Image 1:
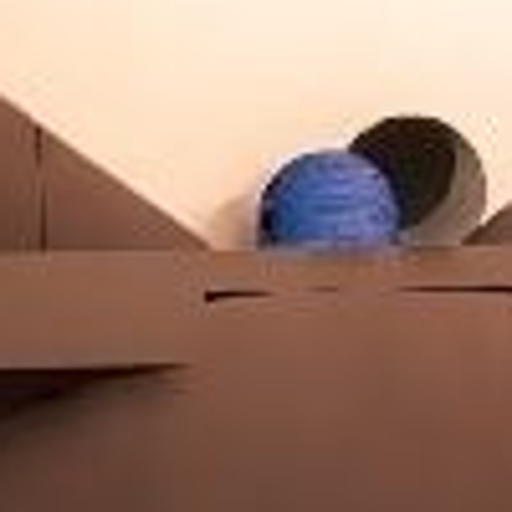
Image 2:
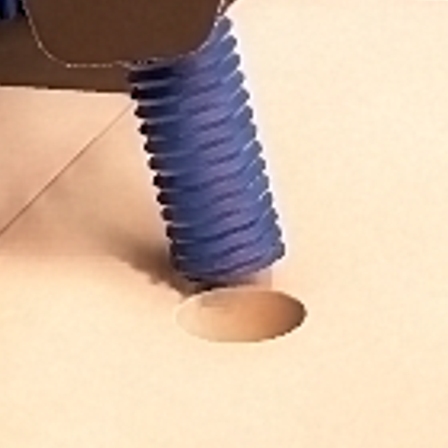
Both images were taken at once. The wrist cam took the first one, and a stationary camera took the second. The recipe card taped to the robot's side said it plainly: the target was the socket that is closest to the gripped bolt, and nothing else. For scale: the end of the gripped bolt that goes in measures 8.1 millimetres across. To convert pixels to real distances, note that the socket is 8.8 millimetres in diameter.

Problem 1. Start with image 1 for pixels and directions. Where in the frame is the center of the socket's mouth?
[409, 192]
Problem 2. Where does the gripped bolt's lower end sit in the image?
[328, 215]
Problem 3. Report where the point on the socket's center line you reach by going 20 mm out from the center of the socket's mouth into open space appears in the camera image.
[451, 245]
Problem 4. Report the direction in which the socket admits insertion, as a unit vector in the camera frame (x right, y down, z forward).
[-0.13, -0.13, 0.98]
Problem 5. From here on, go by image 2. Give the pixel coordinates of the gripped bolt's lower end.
[230, 261]
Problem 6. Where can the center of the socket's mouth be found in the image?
[240, 312]
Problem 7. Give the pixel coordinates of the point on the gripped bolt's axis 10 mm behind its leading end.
[198, 130]
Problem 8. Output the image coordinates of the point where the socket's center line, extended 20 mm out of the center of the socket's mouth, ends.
[232, 39]
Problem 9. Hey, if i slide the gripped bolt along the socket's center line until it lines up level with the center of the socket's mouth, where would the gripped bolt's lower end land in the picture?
[231, 283]
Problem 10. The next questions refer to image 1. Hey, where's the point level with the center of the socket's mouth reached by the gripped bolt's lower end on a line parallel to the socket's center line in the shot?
[325, 211]
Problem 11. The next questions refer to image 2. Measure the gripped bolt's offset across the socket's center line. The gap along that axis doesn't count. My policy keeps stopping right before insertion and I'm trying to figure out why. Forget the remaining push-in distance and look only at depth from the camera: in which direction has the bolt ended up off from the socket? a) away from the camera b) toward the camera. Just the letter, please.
a
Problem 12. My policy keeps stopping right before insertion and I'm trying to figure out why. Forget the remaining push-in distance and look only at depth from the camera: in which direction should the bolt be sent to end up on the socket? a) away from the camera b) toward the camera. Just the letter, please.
b
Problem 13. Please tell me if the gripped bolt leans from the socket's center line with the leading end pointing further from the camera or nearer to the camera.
Nearer
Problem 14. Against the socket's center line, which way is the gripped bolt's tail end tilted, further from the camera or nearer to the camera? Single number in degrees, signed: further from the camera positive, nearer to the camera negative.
5
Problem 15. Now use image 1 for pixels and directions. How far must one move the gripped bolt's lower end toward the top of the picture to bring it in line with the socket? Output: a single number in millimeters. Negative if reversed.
1.0
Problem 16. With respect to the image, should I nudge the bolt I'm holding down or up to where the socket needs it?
up
